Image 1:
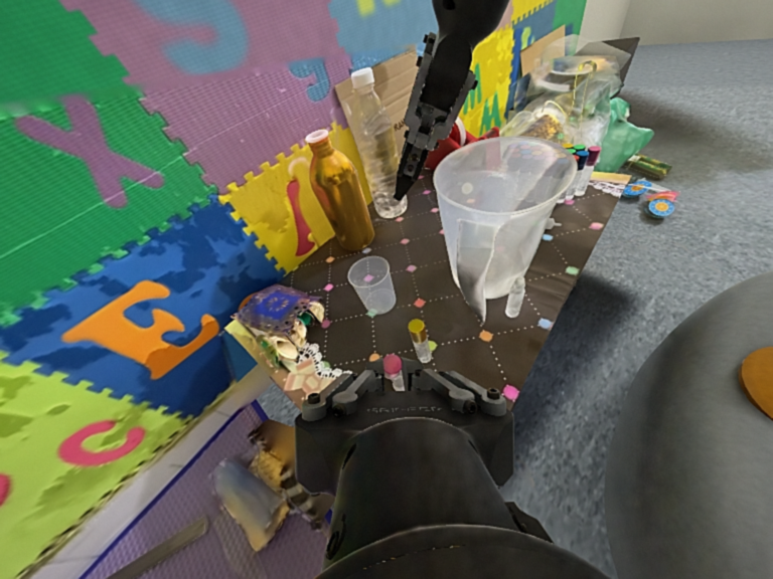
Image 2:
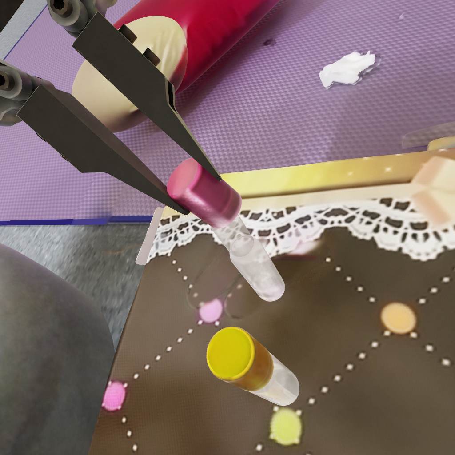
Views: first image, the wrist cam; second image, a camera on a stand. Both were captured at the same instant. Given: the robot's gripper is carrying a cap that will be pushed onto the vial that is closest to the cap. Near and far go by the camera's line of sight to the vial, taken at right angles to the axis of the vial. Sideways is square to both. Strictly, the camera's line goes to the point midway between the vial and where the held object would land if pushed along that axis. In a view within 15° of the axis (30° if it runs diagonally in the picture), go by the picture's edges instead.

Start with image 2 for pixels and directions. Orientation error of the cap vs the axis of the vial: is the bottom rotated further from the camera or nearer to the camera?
Nearer

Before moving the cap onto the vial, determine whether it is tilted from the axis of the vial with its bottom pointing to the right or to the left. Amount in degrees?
14.5° right

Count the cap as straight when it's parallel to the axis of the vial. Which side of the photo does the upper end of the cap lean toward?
The left.

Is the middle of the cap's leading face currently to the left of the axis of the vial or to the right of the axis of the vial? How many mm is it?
3 mm right

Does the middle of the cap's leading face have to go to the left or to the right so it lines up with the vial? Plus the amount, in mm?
3 mm left
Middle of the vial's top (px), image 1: (395, 373)
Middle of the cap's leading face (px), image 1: (391, 369)
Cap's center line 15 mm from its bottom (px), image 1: (391, 366)
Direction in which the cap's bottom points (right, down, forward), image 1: [-0.03, 0.49, 0.87]
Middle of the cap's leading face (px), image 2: (224, 209)
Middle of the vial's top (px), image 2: (224, 220)
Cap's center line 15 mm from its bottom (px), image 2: (198, 189)
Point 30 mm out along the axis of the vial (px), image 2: (191, 174)
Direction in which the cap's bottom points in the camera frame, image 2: [0.62, 0.46, 0.63]
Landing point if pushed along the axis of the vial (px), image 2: (230, 218)
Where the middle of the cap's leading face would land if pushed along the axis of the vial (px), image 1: (392, 372)
